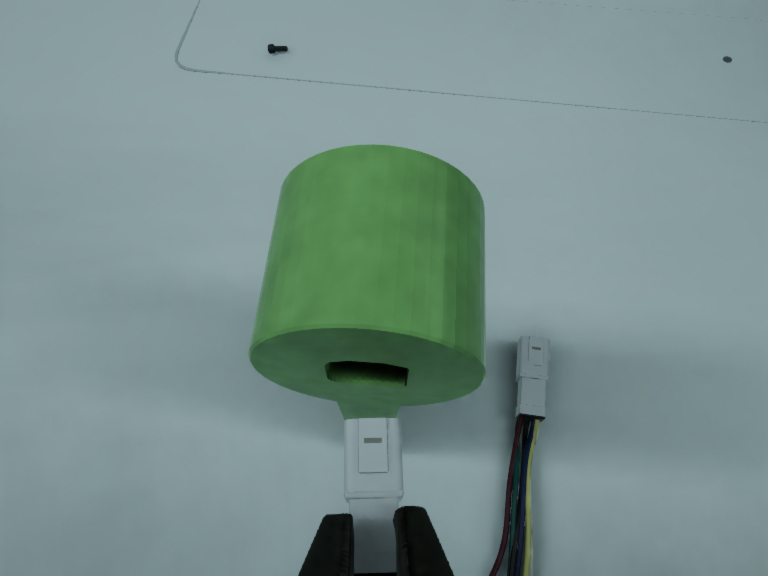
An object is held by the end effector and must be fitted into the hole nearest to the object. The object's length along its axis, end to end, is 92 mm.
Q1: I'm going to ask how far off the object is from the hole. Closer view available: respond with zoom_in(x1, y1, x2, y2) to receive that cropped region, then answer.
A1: zoom_in(240, 296, 520, 576)
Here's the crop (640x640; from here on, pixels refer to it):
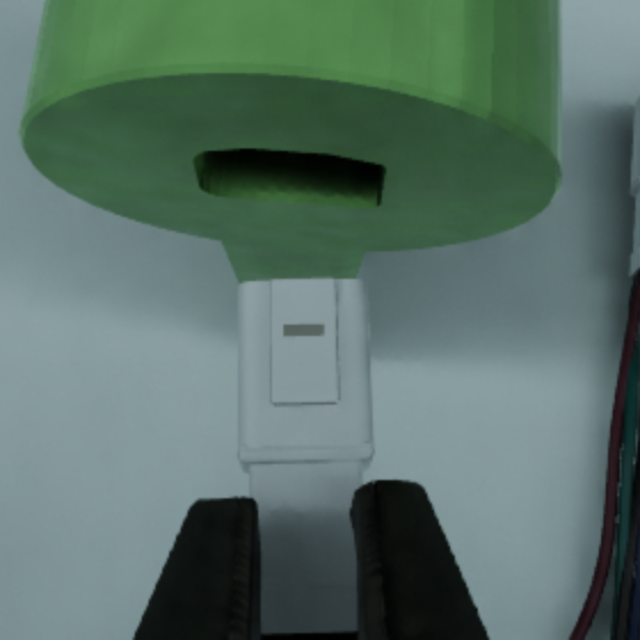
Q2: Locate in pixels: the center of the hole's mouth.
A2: (289, 178)
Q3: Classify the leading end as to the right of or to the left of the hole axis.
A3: right
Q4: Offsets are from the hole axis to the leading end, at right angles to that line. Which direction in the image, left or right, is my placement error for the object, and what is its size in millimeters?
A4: Right, 2.0 mm
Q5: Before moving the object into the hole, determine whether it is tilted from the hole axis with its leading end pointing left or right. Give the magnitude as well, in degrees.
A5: left, 3.4°
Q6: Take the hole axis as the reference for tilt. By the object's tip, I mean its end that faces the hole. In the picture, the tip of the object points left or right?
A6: left
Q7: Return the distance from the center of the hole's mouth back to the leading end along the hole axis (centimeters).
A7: 0.85 cm
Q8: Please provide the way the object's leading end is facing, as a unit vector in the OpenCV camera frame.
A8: [0.02, -0.89, 0.45]
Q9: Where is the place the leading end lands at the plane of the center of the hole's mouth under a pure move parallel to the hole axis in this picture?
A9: (311, 190)
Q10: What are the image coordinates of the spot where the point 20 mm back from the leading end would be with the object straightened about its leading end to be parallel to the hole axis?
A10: (282, 542)
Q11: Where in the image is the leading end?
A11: (303, 287)
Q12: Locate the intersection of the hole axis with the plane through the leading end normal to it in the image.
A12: (280, 276)
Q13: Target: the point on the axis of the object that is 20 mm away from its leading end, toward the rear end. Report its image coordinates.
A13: (297, 543)
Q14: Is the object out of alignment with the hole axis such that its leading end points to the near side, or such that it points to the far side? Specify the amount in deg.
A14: near side, 0.5°
